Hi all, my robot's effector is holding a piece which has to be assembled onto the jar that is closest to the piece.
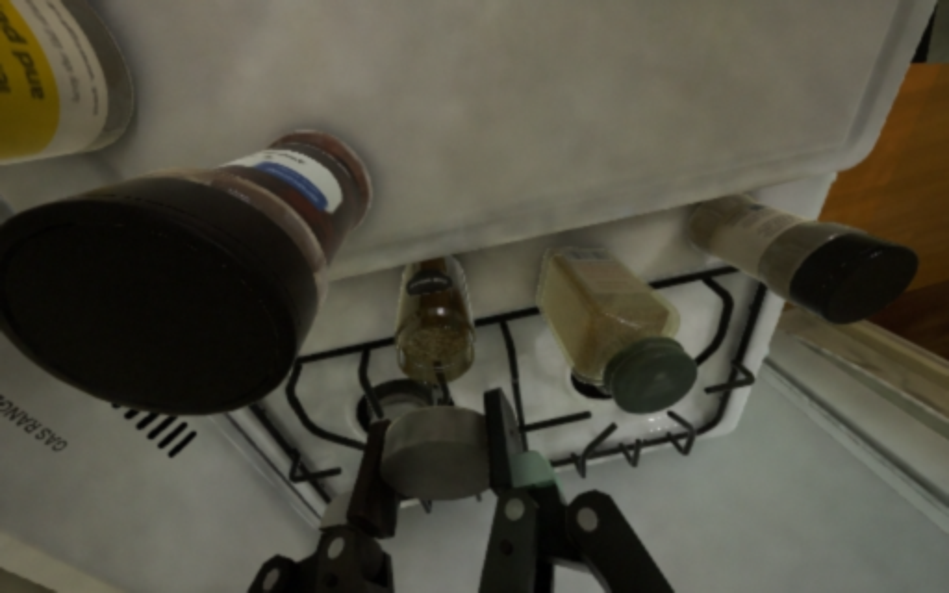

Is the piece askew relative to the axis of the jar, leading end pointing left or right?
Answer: Right
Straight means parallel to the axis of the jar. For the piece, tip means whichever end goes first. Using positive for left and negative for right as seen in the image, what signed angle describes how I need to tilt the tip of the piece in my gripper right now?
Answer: 5°
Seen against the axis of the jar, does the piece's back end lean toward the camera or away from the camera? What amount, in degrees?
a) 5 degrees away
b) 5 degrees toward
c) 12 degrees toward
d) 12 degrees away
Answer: a
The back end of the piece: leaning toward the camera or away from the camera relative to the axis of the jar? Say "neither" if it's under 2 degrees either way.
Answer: Away
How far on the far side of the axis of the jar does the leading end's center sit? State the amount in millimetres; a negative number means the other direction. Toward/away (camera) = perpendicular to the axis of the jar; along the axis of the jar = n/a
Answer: 4.4
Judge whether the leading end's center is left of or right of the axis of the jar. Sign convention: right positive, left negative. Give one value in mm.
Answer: 1.8
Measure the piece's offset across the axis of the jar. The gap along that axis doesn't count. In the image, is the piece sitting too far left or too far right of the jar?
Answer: Right
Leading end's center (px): (443, 439)
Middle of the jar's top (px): (436, 357)
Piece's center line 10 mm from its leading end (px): (442, 465)
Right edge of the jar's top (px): (475, 354)
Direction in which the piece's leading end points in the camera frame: [-0.04, -0.59, 0.81]
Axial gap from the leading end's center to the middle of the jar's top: 44.0 mm
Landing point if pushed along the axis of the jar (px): (440, 363)
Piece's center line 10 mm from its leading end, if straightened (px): (444, 463)
